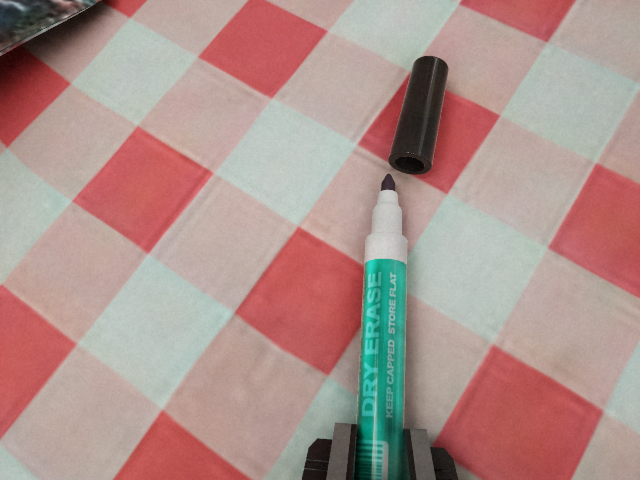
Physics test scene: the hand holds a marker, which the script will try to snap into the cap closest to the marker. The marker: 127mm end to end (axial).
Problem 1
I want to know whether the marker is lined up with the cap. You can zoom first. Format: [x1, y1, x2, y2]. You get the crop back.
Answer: [310, 120, 450, 260]
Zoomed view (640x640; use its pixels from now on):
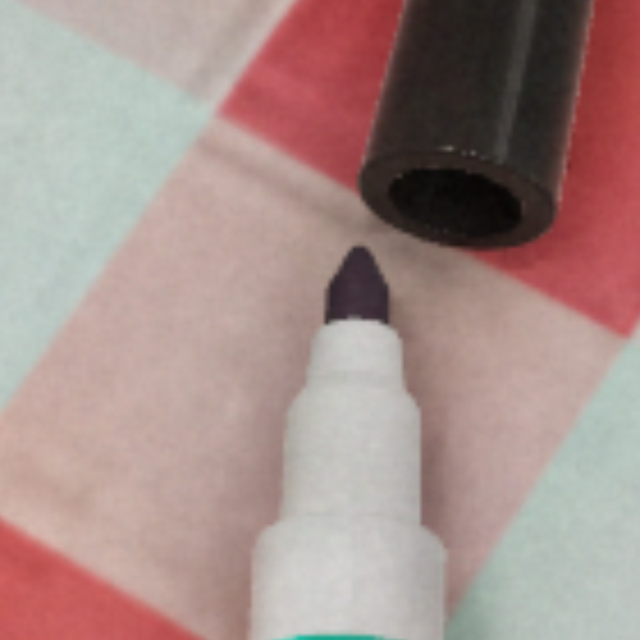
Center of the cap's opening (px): (455, 203)
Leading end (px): (359, 247)
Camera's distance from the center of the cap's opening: 21.4 cm
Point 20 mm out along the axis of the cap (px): (406, 425)
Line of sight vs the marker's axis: 61 degrees
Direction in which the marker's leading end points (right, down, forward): [0.08, -0.92, 0.38]
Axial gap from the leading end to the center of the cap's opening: 5.4 mm
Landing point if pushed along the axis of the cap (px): (373, 190)
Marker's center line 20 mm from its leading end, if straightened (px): (307, 472)
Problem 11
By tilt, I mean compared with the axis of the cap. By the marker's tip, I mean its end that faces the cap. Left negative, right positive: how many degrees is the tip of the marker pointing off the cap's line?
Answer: -10°
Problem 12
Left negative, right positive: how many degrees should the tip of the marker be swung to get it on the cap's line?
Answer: 10°
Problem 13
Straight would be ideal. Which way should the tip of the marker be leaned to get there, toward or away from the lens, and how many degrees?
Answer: Toward the lens, 3°
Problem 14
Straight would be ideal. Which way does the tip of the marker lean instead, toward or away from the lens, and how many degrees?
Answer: Away from the lens, 3°
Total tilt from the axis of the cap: 10 degrees
